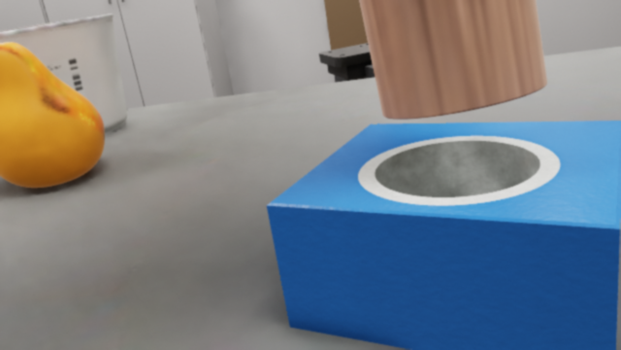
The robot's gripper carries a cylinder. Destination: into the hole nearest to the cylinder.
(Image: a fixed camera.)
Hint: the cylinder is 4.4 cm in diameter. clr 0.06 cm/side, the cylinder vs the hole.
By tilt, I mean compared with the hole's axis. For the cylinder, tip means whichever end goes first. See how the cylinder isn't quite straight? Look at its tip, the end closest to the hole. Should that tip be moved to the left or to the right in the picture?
Left
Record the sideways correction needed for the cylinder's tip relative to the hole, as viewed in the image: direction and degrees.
Left, 6°
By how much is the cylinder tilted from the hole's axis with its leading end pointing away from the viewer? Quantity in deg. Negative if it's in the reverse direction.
-6
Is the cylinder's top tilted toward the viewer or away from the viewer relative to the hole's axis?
Away
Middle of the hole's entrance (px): (454, 165)
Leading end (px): (461, 99)
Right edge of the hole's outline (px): (539, 160)
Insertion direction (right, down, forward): [0.15, 0.93, 0.33]
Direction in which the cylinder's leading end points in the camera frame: [0.23, 0.95, 0.22]
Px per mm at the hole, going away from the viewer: 1.2
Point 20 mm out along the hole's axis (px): (449, 96)
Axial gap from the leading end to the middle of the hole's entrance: 18.3 mm
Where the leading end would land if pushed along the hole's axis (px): (465, 161)
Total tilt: 8°
